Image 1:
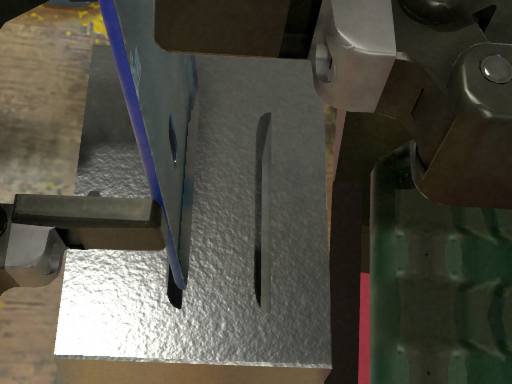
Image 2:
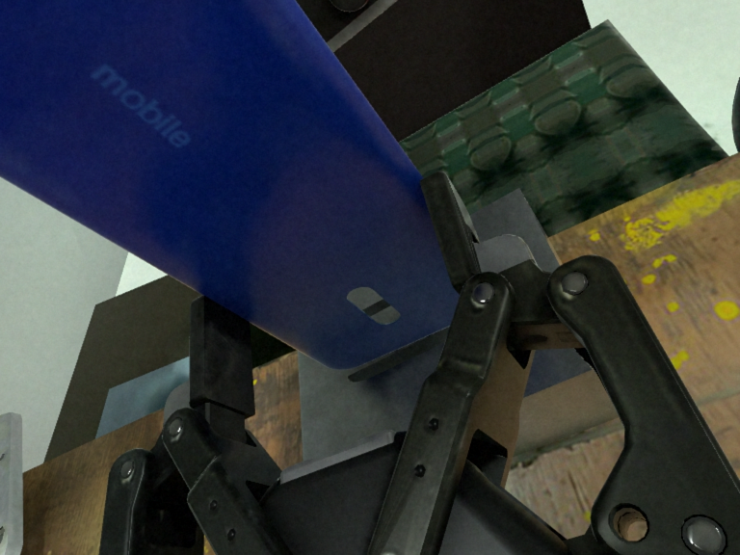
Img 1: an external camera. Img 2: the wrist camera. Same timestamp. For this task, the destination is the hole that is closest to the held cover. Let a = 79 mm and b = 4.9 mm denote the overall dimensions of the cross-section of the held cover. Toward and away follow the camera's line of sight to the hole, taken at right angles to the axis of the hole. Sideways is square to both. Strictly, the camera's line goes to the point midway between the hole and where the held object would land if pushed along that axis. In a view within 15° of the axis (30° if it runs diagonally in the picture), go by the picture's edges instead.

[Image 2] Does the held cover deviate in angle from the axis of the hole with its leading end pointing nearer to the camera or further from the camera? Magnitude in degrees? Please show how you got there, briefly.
Leading end at (417, 337)
50 mm back along its center line: (351, 282)
If it were straight, that would be at (345, 274)
The difference has a component of 9.7 px nearer to the camera
At about 1.91 px/mm, that's 9.7 / 1.91 = 5.1 mm
Its back end leans asin(5.1 / 50) = 6° that way, so its leading end points further from the camera
Final answer: 6° further
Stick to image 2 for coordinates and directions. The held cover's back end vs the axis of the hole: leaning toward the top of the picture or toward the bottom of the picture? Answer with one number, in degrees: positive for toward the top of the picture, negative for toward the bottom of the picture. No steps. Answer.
-1
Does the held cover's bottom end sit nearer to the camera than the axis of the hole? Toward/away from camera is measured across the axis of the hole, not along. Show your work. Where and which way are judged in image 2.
Image 2: leading end at (417, 337), hole at (429, 343)
Image 1: leading end at (187, 190), hole at (179, 201)
Let g be the gap along the axis, d the offset away from image 2's camera, and s the offset downward in image 2
s ≈ 1.6 mm
In image 2 it looks 5.0 mm out along the axis: 0.63 g + 0.78 d = 5.0
In image 1 it looks 2.9 mm across the axis (right is positive): 0.89 d - 0.45 s = 2.9
Solving: g = 2.9 mm, d = 4.1 mm
Final answer: No
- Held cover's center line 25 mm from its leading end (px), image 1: (182, 157)
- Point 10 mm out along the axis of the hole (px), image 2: (416, 332)
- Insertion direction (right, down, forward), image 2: [0.55, 0.51, 0.66]
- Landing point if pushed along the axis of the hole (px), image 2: (420, 340)
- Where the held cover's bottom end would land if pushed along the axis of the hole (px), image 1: (187, 193)
